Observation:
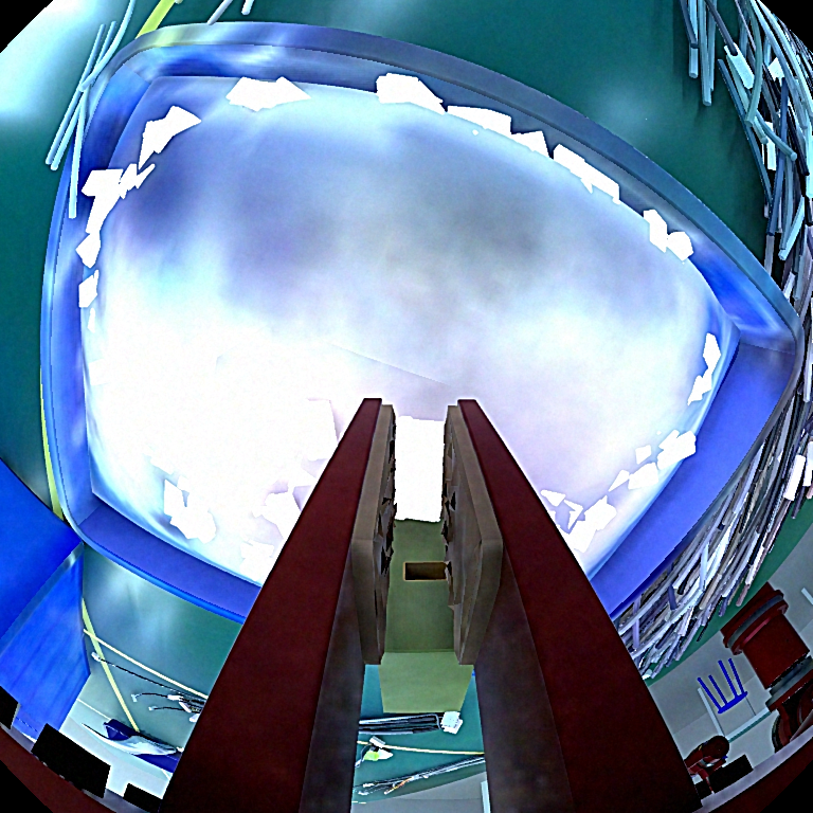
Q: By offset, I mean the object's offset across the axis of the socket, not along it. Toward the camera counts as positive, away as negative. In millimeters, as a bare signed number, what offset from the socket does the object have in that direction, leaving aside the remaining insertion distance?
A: 3.2

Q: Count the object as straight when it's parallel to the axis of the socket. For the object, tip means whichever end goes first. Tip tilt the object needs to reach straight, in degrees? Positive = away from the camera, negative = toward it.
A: +12°

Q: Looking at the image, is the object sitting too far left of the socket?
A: Yes

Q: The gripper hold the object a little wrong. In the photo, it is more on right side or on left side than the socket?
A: Left side

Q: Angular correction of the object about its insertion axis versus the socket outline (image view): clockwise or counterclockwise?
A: counterclockwise

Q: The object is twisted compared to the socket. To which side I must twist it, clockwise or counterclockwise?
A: Counterclockwise

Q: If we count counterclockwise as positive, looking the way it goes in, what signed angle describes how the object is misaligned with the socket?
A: -17°

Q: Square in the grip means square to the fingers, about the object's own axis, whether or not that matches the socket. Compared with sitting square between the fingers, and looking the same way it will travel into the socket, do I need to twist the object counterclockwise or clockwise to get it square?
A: counterclockwise
